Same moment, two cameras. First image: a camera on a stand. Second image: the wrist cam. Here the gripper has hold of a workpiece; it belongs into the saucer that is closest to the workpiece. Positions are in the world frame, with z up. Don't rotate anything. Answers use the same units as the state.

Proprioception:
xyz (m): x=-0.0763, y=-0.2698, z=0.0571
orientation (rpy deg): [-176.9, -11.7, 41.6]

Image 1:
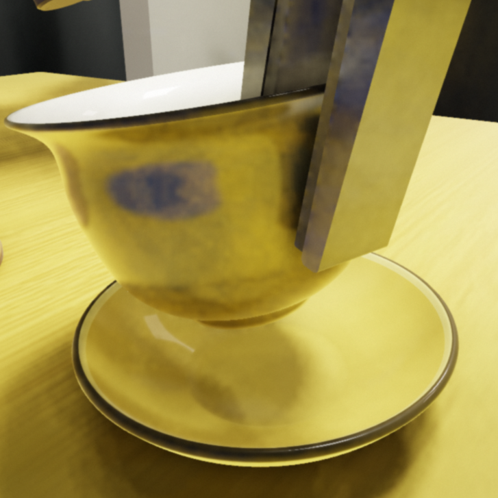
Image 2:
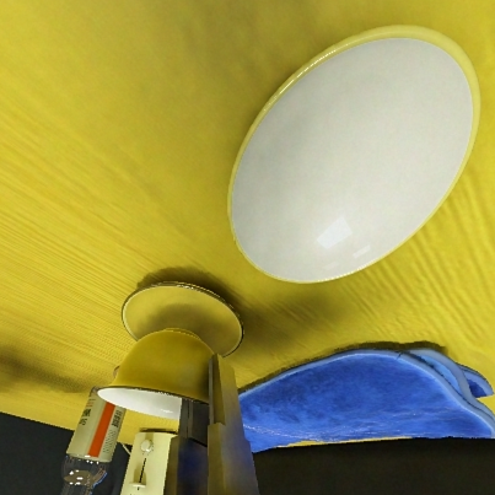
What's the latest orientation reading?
[-176.9, -11.7, 41.6]
